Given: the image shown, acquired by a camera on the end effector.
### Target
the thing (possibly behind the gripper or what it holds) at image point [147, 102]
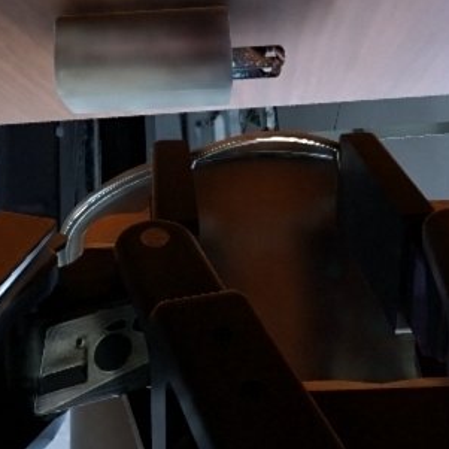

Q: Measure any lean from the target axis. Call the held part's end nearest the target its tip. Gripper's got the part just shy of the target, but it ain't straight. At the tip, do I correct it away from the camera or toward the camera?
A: Toward
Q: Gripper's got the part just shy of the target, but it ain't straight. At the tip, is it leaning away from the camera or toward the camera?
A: Away
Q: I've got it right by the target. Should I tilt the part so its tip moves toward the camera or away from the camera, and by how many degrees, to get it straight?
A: Tip toward the camera, 24.2°
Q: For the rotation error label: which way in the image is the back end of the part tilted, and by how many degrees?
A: Right, 2.4°
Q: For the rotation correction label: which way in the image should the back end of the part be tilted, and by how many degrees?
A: Left, 2.4°
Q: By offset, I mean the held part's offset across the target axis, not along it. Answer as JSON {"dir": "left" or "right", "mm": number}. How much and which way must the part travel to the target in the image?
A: {"dir": "left", "mm": 23}
